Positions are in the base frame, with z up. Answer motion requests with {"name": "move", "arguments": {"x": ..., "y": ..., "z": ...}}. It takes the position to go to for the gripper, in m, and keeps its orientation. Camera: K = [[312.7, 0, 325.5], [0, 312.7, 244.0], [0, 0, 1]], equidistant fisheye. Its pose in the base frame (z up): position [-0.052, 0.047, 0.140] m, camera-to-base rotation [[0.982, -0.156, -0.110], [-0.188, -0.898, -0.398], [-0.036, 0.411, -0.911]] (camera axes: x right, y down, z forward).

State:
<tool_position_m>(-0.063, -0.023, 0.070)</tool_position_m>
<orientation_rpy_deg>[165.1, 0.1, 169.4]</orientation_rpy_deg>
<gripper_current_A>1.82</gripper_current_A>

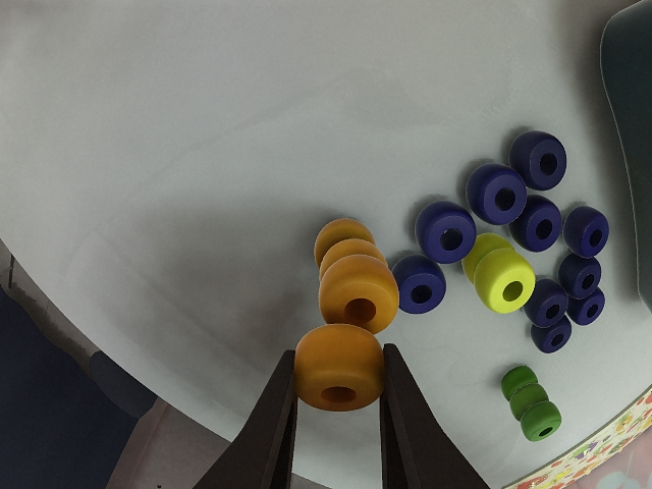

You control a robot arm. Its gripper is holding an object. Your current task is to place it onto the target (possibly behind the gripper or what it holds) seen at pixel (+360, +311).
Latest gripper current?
1.82 A
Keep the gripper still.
{"name": "move", "arguments": {"x": -0.063, "y": -0.023, "z": 0.070}}
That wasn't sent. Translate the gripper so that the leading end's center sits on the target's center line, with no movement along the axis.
{"name": "move", "arguments": {"x": -0.055, "y": -0.016, "z": 0.070}}
